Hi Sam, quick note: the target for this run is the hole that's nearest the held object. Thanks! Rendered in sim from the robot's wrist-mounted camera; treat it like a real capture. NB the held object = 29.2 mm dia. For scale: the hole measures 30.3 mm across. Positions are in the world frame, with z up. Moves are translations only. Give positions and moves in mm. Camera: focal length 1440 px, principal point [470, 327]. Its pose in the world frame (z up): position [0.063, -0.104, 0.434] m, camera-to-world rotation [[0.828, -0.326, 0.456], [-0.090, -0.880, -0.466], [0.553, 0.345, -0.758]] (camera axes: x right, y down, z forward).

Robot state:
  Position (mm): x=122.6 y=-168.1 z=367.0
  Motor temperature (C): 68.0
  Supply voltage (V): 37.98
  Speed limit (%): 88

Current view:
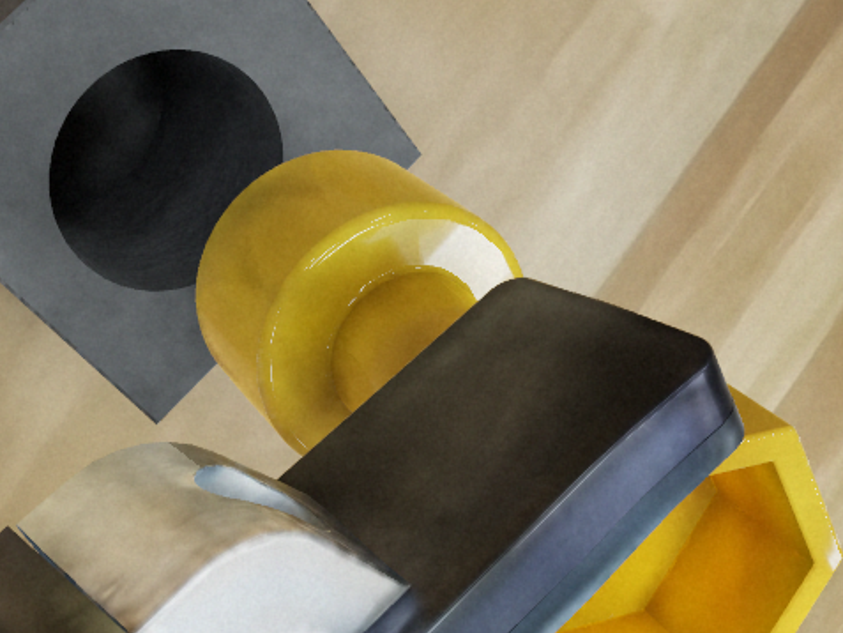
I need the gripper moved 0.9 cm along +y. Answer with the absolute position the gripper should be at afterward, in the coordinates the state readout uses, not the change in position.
x=122.6 y=-159.1 z=367.0
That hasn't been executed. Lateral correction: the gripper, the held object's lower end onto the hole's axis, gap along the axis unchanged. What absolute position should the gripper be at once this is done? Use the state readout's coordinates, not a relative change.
x=119.1 y=-163.7 z=367.0
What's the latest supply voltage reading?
37.98 V
